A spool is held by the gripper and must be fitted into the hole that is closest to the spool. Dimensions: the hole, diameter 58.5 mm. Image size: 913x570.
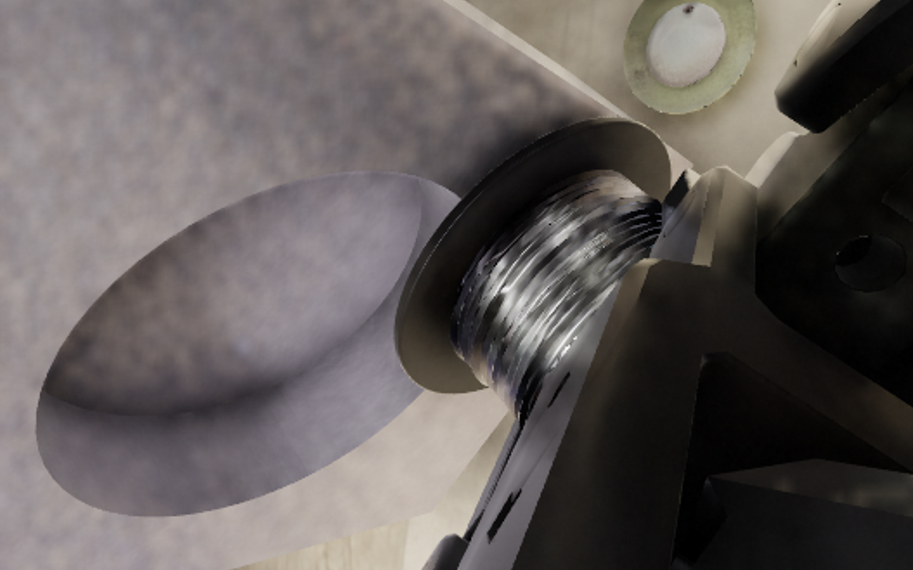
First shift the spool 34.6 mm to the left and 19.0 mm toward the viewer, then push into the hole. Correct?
Yes. It's already straight, so go ahead.
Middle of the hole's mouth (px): (306, 358)
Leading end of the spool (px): (542, 264)
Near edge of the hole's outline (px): (148, 251)
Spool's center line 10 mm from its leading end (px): (581, 303)
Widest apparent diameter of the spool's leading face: 343 px
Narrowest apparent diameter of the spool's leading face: 171 px
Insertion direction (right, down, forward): [-0.63, -0.61, 0.48]
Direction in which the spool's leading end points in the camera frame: [-0.62, -0.61, 0.48]
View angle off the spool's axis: 61°
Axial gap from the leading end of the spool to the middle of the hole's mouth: 1.3 mm
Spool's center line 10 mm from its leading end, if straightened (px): (581, 303)
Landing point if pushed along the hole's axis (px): (537, 259)
